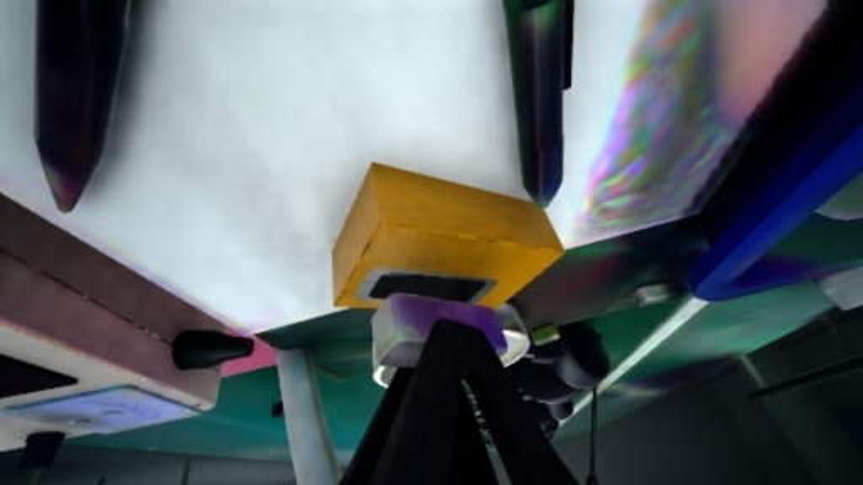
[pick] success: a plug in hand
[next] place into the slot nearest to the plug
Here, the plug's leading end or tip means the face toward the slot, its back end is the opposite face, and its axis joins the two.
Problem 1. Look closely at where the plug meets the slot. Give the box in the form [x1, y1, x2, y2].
[250, 130, 500, 380]
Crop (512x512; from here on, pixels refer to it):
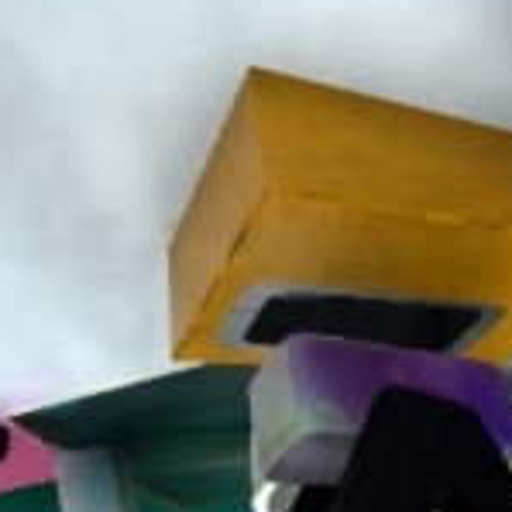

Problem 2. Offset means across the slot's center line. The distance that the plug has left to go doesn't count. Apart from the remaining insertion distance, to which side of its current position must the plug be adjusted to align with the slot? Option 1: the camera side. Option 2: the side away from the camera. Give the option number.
2

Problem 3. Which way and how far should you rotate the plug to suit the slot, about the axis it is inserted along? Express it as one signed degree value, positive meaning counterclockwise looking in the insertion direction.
+4°

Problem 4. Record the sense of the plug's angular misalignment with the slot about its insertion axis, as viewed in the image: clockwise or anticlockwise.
clockwise

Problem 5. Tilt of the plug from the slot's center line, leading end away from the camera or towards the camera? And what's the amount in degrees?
Away, 6 degrees

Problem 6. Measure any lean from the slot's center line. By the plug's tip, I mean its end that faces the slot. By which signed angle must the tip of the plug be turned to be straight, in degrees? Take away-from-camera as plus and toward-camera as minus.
-6°

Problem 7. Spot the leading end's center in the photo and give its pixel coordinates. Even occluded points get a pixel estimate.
x=378, y=367

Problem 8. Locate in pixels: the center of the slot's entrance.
x=368, y=326

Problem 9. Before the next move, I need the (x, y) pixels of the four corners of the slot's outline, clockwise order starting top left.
x=273, y=289, x=490, y=310, x=441, y=355, x=237, y=343

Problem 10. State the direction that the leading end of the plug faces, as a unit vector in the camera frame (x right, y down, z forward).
[-0.20, -0.73, 0.66]

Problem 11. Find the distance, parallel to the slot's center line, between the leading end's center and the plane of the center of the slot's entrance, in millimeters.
9 mm

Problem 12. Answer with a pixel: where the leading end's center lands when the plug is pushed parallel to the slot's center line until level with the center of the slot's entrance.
x=366, y=313
